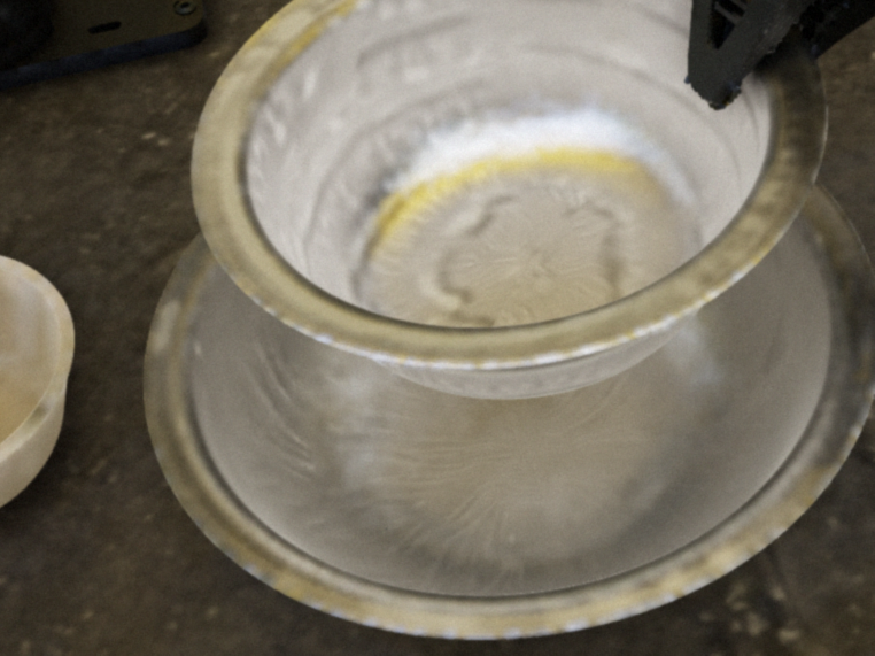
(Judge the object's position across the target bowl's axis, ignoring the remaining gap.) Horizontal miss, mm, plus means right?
9.9 mm

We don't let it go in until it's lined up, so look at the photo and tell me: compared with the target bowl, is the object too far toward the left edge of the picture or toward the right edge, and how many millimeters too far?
Toward the right edge, 9.9 mm

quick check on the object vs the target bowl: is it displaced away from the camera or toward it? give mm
away from the camera, 11.2 mm
